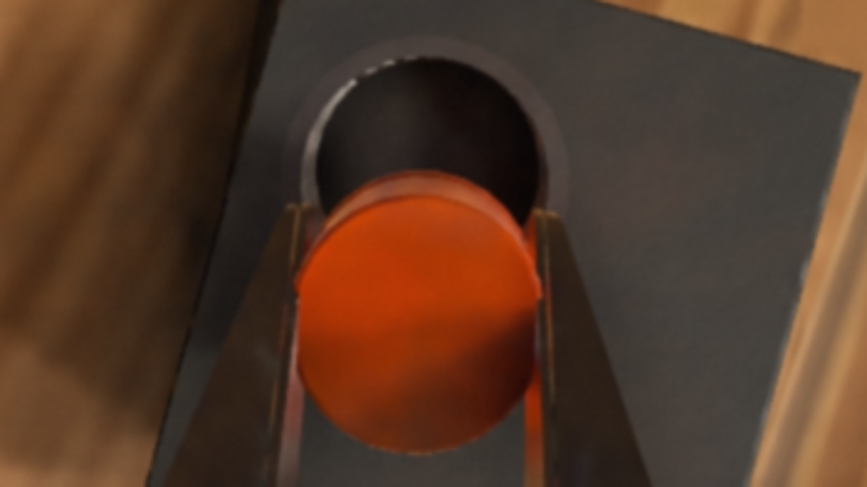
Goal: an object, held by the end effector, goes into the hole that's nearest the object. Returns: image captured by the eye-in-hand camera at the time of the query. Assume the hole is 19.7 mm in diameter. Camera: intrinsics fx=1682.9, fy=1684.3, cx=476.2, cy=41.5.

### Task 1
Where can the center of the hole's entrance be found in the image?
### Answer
(424, 180)
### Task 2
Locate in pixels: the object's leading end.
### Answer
(420, 284)
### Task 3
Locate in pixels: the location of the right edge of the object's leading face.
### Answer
(534, 284)
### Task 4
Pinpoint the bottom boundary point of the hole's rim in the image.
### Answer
(424, 305)
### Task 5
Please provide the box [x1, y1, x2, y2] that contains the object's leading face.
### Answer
[306, 171, 533, 398]
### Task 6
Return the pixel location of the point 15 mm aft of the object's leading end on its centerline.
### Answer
(418, 307)
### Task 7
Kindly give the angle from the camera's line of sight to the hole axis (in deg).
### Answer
4
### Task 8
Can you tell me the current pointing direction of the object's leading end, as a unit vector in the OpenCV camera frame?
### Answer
[-0.03, 0.04, 1.00]
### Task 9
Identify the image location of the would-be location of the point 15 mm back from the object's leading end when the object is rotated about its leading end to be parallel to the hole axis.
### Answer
(415, 313)
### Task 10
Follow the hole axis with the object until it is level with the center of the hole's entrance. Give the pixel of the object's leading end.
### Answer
(421, 275)
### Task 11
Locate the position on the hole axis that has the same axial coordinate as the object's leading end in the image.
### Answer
(423, 185)
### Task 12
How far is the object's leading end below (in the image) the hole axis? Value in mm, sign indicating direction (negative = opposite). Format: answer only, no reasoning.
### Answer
8
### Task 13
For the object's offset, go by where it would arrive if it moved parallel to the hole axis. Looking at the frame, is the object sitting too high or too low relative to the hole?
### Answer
Too low
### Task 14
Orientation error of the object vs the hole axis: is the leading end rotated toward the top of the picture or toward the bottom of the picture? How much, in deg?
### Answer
1° down
